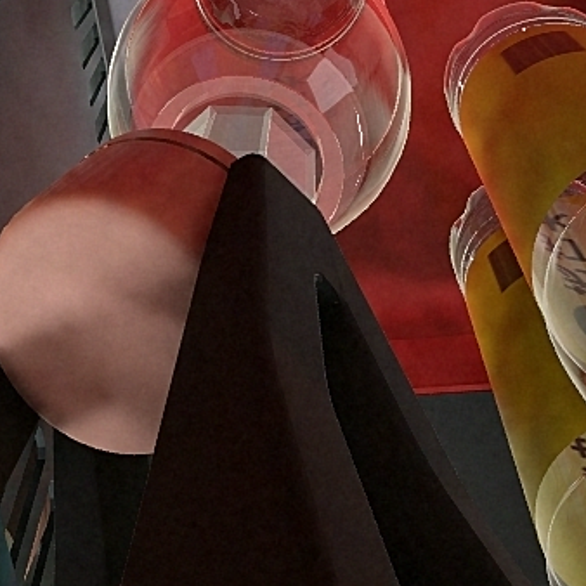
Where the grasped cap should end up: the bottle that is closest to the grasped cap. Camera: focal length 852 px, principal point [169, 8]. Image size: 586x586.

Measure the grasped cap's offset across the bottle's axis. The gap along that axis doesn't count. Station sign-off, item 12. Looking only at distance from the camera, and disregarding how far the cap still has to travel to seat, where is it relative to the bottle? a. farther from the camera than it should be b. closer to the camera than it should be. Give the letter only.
b

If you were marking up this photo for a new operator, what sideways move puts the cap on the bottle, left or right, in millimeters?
Right, 7.0 mm

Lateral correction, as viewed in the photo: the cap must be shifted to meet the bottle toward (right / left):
Right

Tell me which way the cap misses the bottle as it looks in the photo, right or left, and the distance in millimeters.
Left, 7.0 millimeters

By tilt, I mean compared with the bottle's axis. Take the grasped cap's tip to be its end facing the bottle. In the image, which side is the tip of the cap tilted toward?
Right
